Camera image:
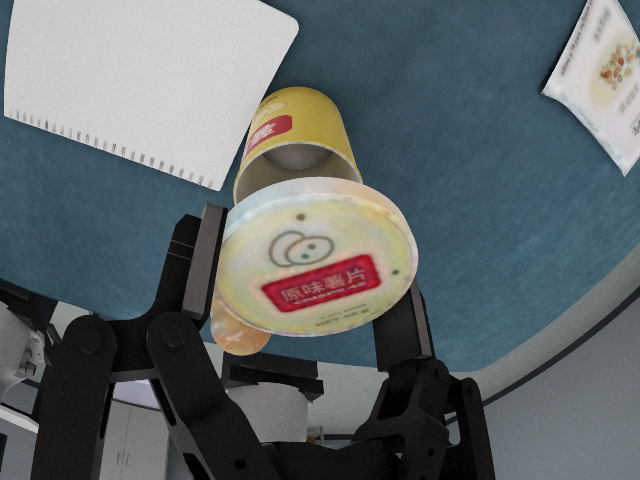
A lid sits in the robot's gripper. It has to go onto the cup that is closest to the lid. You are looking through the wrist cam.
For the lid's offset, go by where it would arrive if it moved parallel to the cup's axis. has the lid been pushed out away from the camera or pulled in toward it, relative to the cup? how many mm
pulled in toward the camera, 14.9 mm
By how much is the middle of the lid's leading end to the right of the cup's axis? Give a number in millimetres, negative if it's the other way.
4.5
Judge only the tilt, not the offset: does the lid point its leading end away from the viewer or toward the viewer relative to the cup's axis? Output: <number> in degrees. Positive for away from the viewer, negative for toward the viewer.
1
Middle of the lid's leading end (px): [312, 263]
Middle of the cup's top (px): [298, 199]
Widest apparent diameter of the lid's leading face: 201 px
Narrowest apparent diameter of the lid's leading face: 142 px
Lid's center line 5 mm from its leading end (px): [314, 274]
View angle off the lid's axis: 47 degrees
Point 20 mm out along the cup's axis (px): [299, 225]
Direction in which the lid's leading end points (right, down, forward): [-0.10, -0.68, 0.73]
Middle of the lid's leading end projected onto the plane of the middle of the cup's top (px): [306, 174]
